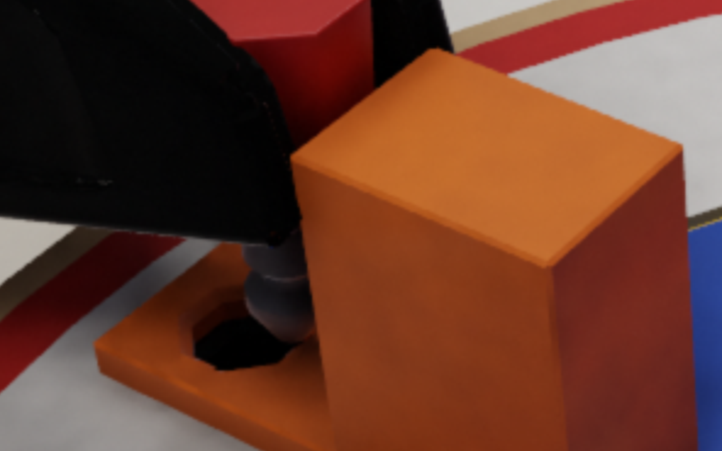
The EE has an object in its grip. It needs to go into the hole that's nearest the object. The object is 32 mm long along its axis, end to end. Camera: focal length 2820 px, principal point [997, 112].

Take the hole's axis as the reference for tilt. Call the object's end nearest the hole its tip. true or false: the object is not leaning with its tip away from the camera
false
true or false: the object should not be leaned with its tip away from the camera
true
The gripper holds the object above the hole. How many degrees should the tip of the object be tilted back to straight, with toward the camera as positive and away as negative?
+4.4°
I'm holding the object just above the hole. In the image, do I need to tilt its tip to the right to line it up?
Yes
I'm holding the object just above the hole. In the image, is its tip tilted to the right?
No
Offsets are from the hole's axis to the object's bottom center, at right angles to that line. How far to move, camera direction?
3.4 mm away from the camera.
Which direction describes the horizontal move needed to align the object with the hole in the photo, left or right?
Left
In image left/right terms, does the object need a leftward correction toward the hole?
Yes
